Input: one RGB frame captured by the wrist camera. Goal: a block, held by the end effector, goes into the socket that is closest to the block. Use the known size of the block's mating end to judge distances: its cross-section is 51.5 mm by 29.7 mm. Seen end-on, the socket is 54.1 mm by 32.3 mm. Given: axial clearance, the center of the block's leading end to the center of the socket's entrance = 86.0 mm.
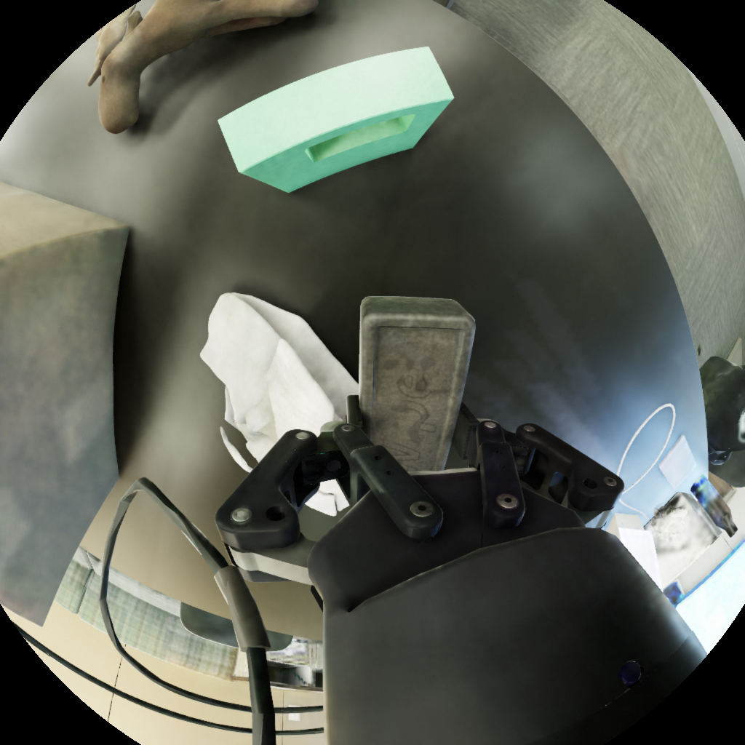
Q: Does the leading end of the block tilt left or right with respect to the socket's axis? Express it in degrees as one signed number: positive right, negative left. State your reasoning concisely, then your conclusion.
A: Leading end at [416, 303]
50 mm back along its center line: [407, 395]
If it were straight, that would be at [443, 389]
The difference has a component of 35.7 px left
At about 1.87 px/mm, that's 35.7 / 1.87 = 19.1 mm
Its rear end leans asin(19.1 / 50) = 22° that way, so its leading end points right
So: +22
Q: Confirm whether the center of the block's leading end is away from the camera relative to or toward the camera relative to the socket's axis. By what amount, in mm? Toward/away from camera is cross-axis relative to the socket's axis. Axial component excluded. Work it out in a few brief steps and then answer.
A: Leading end at [416, 303], socket at [359, 137]
Gap along the axis ≈ 86.0 mm
Pushed straight in, it lands at [349, 127]
Its miss has a component of 13.9 px toward the camera
Scale that way ≈ 0.57 px/mm
Offset = 13.9 / 0.57 = 24.4 mm
So: toward, 24.4 mm
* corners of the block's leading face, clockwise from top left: [363, 294], [456, 298], [475, 314], [366, 310]
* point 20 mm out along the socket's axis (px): [374, 171]
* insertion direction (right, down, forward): [-0.35, -0.82, -0.45]
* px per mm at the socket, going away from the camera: 0.5
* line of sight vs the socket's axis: 75°
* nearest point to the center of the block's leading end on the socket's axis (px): [417, 288]
